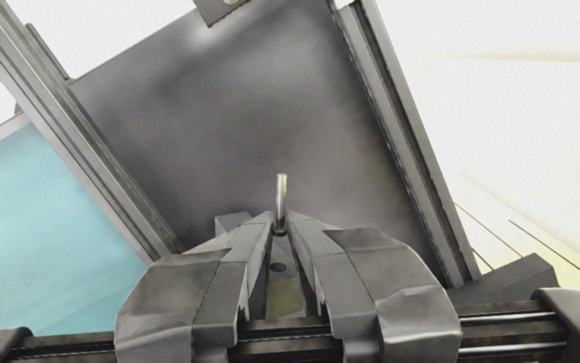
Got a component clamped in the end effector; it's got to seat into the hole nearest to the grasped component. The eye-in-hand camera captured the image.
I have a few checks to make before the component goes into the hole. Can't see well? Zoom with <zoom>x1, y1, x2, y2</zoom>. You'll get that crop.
<zoom>170, 150, 340, 320</zoom>
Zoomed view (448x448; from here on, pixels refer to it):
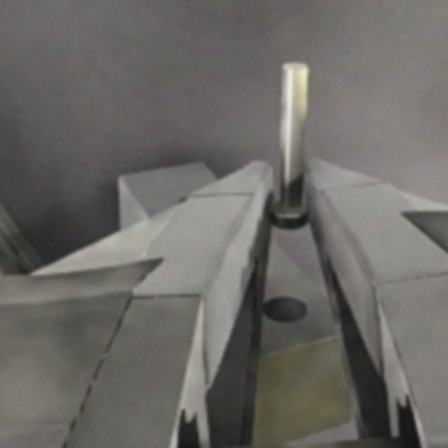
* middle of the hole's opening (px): (285, 309)
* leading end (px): (289, 222)
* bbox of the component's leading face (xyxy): [269, 213, 308, 231]
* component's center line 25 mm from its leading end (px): (292, 87)
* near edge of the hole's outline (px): (284, 322)
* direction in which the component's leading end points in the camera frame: [-0.03, 0.95, 0.32]
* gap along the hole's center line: 21 mm
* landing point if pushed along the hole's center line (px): (285, 324)
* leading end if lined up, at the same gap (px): (287, 208)
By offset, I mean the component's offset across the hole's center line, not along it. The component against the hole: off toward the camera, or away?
toward the camera
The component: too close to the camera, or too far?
Too close
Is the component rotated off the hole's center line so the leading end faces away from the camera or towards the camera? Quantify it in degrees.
towards, 1°
